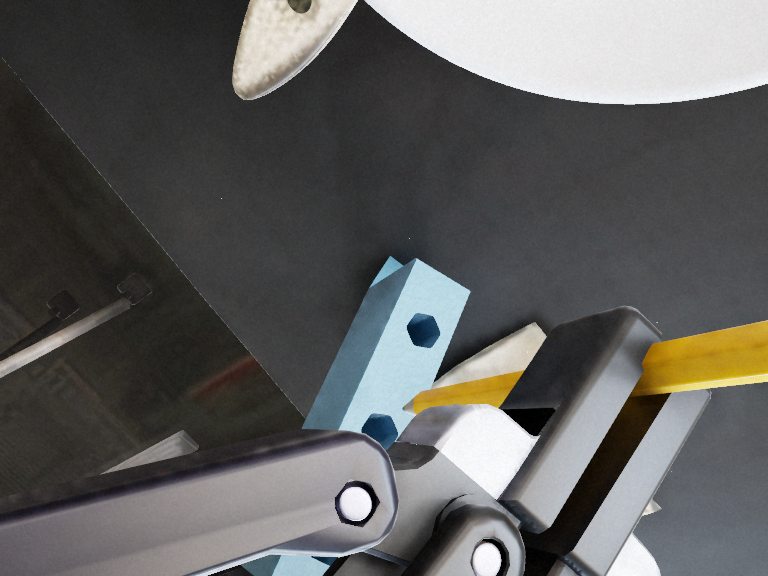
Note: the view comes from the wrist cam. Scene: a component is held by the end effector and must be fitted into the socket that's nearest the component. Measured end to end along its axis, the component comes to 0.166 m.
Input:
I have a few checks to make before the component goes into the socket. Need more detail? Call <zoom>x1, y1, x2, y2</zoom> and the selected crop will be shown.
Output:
<zoom>310, 350, 460, 500</zoom>
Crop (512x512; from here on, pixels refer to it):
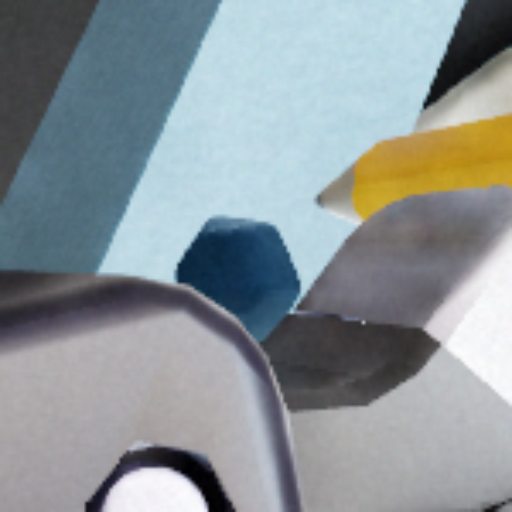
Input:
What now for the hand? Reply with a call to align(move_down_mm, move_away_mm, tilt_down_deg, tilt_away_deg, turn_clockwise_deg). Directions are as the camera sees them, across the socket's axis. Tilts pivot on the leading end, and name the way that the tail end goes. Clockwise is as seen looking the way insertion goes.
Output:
align(5.8, 0.5, 0, -1, 0)
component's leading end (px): (319, 201)
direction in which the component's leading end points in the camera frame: [-0.39, 0.23, 0.89]
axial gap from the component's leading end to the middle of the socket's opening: 21.5 mm
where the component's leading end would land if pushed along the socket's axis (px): (225, 216)
